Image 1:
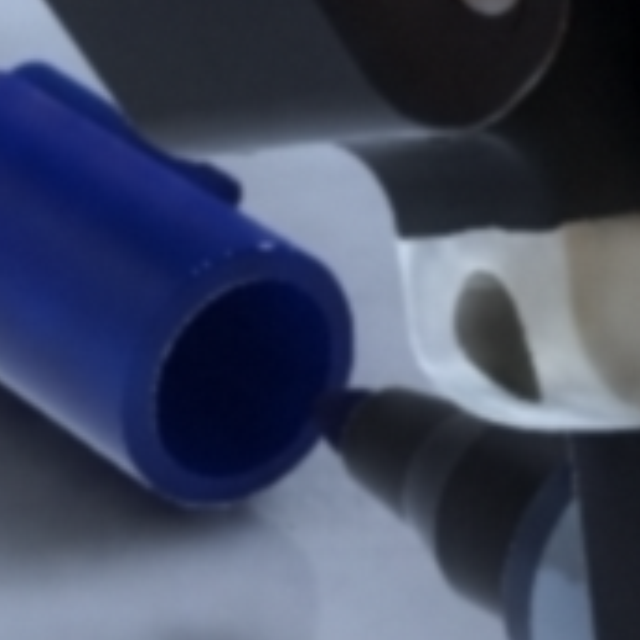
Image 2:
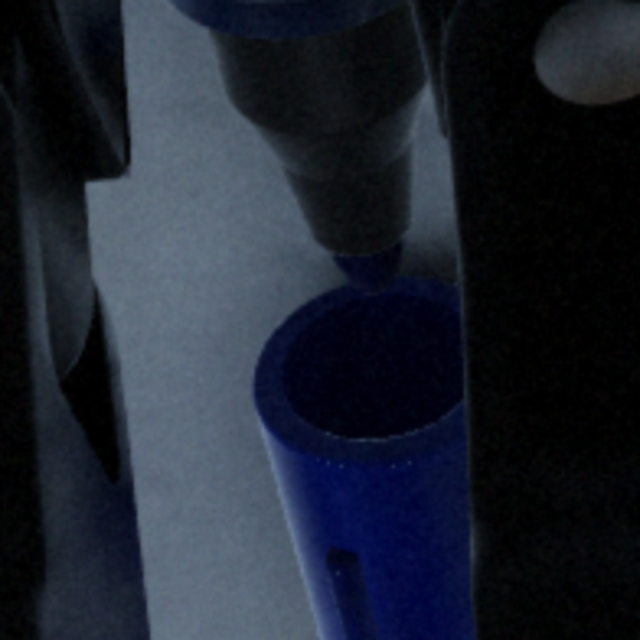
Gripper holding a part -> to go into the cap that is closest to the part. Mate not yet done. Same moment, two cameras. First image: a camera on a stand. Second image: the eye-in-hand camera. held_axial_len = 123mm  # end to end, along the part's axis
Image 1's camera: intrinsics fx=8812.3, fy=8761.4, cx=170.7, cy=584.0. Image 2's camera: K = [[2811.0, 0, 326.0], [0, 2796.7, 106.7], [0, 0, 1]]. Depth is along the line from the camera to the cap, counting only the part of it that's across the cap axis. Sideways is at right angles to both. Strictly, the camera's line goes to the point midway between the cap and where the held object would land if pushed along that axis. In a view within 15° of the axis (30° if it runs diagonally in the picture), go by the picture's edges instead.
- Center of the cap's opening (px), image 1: (242, 378)
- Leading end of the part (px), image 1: (320, 403)
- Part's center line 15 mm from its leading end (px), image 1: (463, 479)
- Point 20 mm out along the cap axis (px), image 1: (431, 503)
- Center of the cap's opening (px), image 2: (381, 365)
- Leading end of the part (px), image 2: (375, 289)
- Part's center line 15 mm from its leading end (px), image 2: (342, 127)
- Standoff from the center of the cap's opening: 9.2 mm
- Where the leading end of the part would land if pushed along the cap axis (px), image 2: (396, 387)
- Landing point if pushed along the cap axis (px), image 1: (234, 347)

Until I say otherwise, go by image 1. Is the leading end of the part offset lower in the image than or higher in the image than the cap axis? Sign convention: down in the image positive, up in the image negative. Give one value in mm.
-1.3

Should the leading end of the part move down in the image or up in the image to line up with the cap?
Down

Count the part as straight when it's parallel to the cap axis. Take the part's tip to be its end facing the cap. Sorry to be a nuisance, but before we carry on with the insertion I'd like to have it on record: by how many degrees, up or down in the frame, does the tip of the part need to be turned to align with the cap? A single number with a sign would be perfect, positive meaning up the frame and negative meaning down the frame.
+3°

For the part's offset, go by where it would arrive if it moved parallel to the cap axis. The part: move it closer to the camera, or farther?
Farther

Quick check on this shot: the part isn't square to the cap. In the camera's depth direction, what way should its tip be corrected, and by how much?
Toward the camera, 3°

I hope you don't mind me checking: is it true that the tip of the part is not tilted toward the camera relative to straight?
Yes
